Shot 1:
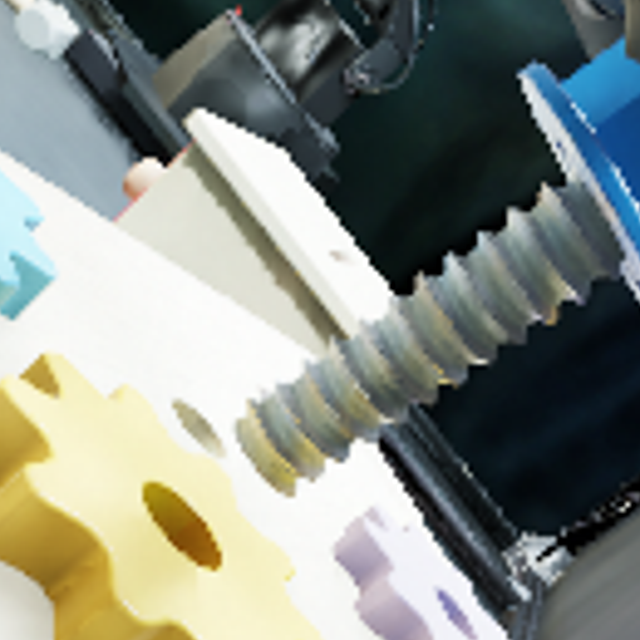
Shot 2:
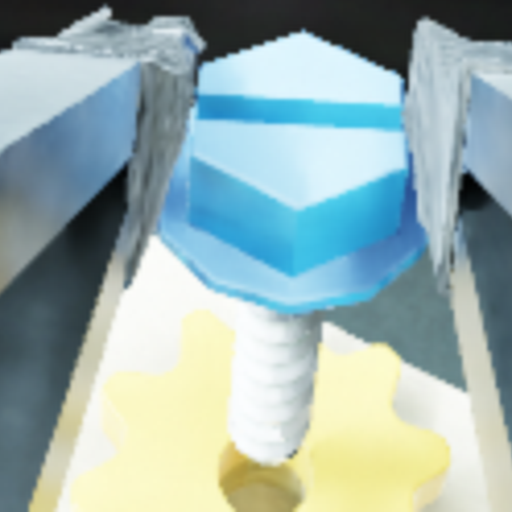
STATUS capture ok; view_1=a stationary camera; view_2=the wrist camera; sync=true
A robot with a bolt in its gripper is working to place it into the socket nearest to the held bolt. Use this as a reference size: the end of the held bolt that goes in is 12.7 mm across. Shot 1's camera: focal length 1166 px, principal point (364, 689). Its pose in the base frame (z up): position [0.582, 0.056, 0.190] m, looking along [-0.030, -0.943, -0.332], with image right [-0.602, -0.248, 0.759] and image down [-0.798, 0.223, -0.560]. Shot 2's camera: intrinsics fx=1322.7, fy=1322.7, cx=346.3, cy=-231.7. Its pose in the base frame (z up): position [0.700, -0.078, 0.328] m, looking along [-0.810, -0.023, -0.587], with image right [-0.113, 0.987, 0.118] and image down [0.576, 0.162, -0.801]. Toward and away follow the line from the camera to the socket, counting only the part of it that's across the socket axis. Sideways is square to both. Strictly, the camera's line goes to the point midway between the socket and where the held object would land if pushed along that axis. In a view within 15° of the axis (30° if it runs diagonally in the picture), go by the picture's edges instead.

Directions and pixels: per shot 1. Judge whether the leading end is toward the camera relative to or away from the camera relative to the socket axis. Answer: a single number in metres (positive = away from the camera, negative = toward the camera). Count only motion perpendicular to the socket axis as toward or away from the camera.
0.0004
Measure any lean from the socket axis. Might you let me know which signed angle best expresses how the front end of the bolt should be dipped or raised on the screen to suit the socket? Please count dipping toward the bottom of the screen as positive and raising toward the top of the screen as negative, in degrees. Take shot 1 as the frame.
+6°
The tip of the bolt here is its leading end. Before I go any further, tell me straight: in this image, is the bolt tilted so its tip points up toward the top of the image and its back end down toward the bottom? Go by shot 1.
Yes
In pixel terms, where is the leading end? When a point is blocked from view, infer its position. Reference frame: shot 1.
(259, 461)
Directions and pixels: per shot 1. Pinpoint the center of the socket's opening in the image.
(183, 525)
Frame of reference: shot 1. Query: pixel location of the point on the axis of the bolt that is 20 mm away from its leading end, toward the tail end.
(398, 365)
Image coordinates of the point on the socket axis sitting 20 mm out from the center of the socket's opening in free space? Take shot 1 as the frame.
(304, 421)
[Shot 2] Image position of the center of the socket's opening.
(265, 471)
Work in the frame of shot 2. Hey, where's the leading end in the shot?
(270, 425)
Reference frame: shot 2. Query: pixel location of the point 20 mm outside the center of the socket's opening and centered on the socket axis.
(278, 397)
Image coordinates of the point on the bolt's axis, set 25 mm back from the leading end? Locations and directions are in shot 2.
(282, 306)
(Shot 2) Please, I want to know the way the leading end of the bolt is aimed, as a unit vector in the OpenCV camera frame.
[-0.09, 0.86, 0.51]
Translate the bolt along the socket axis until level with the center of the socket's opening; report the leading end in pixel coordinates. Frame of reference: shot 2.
(262, 470)
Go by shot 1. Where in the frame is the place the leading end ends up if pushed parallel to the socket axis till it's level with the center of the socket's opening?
(185, 525)
